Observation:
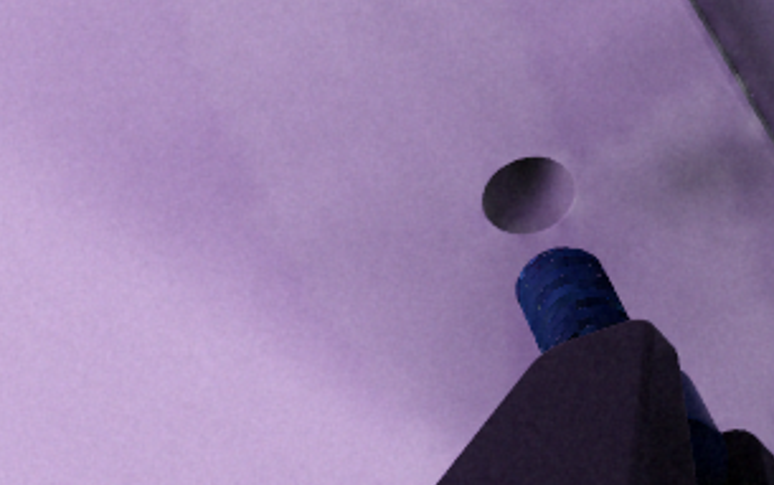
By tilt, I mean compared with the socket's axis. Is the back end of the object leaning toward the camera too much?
Yes
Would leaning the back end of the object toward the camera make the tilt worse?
Yes
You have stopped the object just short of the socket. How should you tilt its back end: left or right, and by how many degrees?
Left, 4°
